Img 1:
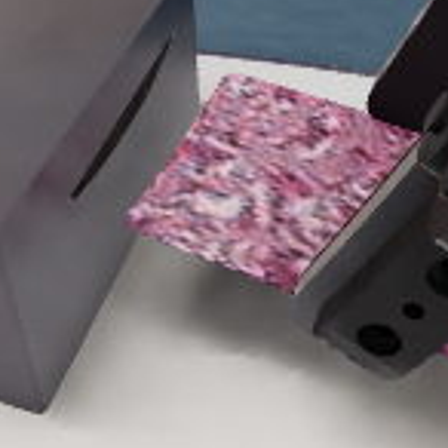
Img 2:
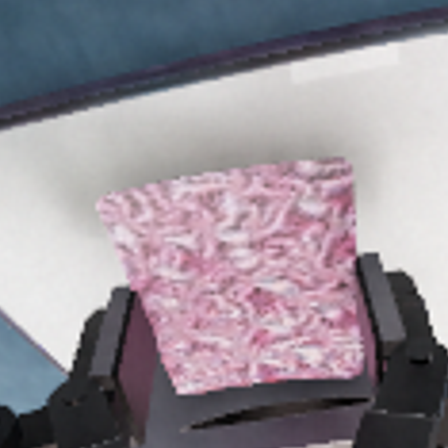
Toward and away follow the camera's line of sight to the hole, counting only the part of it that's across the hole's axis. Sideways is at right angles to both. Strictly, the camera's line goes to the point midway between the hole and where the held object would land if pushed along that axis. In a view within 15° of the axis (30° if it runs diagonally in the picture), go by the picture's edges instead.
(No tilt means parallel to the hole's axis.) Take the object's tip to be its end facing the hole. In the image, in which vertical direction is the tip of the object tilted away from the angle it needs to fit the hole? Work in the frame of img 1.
Up

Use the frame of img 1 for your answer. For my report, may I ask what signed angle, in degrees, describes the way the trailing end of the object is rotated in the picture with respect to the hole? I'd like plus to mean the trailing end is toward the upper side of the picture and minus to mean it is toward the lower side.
-10°

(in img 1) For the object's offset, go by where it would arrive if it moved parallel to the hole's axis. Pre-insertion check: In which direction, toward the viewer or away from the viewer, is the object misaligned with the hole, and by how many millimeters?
Away from the viewer, 2.8 mm

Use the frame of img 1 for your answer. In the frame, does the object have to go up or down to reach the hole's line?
It has to go up in the frame.

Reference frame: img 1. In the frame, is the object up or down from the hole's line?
It's down from the line in the frame.
